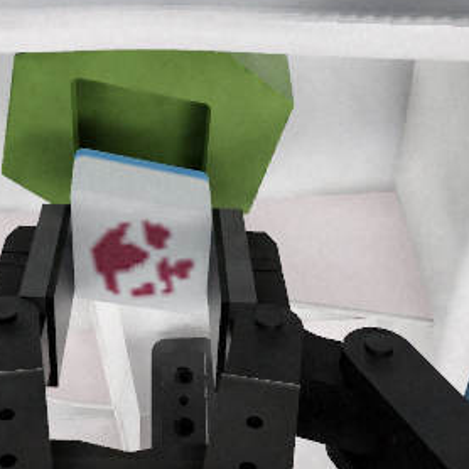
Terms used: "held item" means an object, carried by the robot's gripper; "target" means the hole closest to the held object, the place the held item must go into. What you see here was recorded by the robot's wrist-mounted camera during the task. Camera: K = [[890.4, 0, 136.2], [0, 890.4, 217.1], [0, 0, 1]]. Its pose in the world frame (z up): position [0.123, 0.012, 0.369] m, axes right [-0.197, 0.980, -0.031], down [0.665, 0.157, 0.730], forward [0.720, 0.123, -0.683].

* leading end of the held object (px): x=141, y=208
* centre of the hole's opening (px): x=140, y=142
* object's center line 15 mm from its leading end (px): x=141, y=249
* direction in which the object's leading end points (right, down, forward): [0.00, -0.62, 0.79]
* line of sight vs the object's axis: 37°
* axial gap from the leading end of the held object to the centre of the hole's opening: 12.0 mm
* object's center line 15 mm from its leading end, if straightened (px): x=139, y=256
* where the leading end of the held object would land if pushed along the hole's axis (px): x=143, y=173

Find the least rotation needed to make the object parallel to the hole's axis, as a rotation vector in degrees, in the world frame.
[0, 9, 0]

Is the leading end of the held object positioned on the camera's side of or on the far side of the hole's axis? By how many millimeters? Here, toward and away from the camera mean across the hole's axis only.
far side, 10.0 mm

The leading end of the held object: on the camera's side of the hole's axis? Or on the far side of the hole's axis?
far side

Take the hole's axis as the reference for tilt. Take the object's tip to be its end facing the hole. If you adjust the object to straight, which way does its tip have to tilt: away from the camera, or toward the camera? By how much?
Toward the camera, 9 degrees

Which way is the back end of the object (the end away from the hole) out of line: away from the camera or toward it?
Toward it

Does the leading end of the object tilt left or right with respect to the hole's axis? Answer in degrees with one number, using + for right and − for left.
-1

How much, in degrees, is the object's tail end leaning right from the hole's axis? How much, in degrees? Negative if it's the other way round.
1

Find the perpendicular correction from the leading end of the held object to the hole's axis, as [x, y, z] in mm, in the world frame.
[-9.7, -2.5, 0.0]

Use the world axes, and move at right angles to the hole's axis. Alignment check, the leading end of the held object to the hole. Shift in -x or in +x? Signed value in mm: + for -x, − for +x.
9.7
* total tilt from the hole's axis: 9°
